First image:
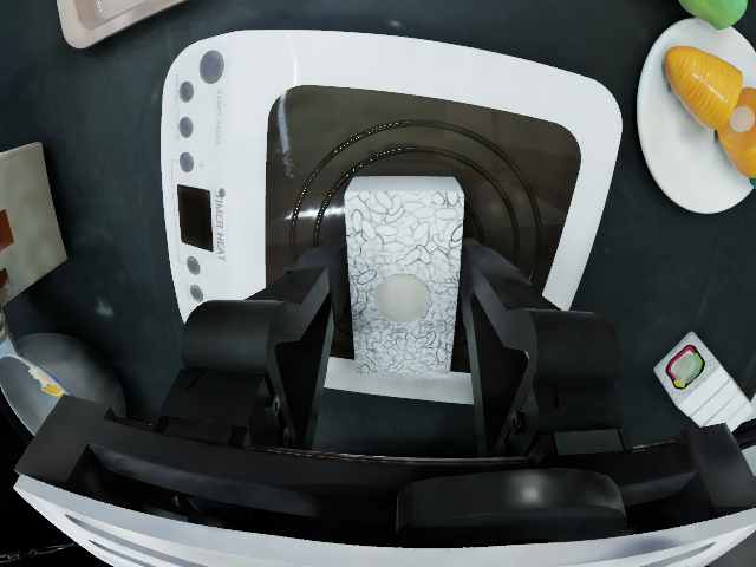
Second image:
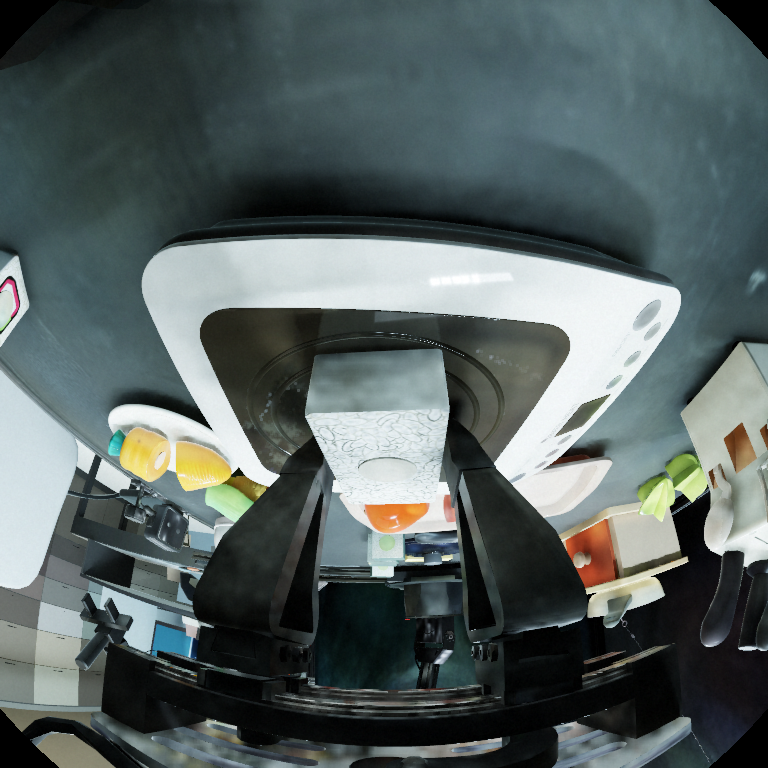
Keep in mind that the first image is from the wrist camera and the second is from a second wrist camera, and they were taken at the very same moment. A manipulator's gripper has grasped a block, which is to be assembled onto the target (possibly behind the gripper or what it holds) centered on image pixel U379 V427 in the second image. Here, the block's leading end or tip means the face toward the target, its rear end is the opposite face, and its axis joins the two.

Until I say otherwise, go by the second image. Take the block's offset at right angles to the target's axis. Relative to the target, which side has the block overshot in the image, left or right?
Right
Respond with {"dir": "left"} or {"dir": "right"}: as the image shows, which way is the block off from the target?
{"dir": "right"}
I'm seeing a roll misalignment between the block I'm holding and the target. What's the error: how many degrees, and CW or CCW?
8° CCW
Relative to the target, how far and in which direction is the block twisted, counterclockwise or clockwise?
It's twisted 8° counterclockwise.
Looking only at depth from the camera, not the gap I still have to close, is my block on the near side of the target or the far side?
It's on the near side.
